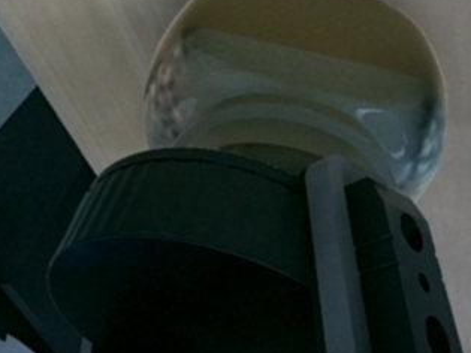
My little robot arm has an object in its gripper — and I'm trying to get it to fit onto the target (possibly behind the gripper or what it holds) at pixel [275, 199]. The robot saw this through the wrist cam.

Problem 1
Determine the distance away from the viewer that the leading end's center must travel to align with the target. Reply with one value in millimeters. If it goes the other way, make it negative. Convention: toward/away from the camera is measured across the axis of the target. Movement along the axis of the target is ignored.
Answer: 5.9

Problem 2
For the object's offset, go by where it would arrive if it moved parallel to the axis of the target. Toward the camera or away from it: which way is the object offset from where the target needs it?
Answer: Toward

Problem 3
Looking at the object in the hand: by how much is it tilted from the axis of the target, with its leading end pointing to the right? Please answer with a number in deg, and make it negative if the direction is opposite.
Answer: 1

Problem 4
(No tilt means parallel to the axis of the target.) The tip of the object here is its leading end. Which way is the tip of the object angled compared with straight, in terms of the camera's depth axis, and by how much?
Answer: Toward the camera, 5°

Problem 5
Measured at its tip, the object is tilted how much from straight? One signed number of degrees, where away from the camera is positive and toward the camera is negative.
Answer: -5°
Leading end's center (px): (220, 246)
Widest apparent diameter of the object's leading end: 287 px
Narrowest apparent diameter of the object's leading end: 158 px
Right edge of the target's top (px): (394, 226)
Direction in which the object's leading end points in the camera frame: [0.21, -0.62, 0.76]
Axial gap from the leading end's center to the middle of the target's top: 22.3 mm
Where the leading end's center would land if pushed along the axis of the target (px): (238, 175)
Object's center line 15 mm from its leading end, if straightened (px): (205, 307)
